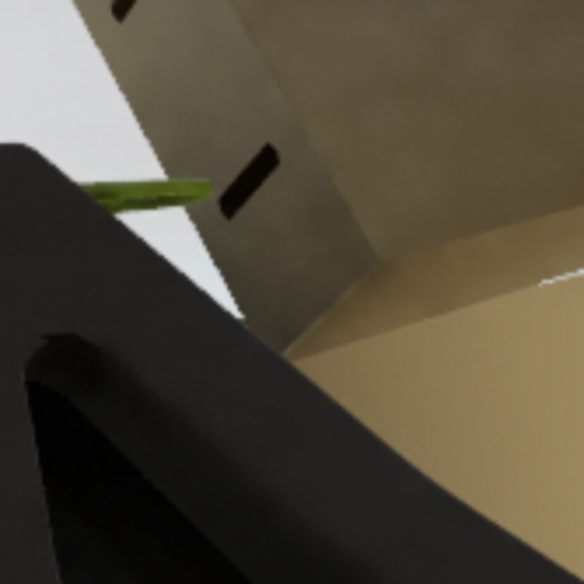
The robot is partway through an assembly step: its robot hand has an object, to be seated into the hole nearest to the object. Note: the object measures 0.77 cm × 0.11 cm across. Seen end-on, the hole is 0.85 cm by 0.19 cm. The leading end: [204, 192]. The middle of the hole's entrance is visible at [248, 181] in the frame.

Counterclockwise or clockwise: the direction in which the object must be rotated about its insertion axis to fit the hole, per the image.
counterclockwise

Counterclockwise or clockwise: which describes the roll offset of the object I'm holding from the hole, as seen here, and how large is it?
Clockwise, 22°.

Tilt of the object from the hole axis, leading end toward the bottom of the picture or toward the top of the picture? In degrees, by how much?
down, 8°
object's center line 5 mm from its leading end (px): [146, 195]
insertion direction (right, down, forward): [0.78, -0.15, 0.61]
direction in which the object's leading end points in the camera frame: [0.82, -0.02, 0.57]

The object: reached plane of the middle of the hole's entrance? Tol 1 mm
no
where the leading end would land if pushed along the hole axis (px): [250, 182]
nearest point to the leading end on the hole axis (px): [202, 191]
